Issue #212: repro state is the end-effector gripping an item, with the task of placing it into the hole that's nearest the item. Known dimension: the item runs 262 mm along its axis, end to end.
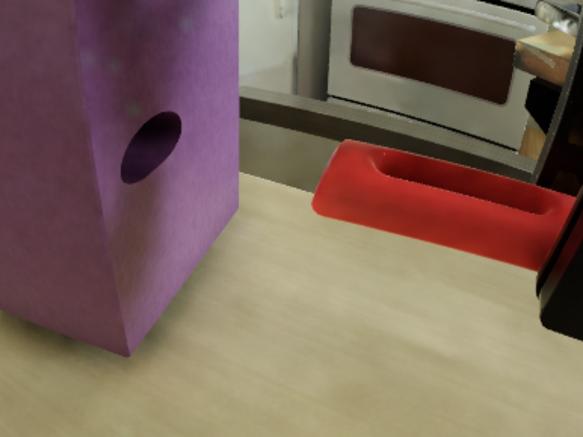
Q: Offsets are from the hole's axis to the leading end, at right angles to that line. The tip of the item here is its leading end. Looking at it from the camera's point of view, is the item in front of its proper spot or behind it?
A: front
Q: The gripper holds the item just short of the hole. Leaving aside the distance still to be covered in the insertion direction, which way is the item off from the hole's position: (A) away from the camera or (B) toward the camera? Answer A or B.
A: B
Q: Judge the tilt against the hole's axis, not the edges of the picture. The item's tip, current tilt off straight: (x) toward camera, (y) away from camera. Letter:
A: y
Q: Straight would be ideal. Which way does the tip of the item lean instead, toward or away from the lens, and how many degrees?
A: Away from the lens, 3°
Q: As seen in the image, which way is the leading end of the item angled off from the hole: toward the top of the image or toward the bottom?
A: top
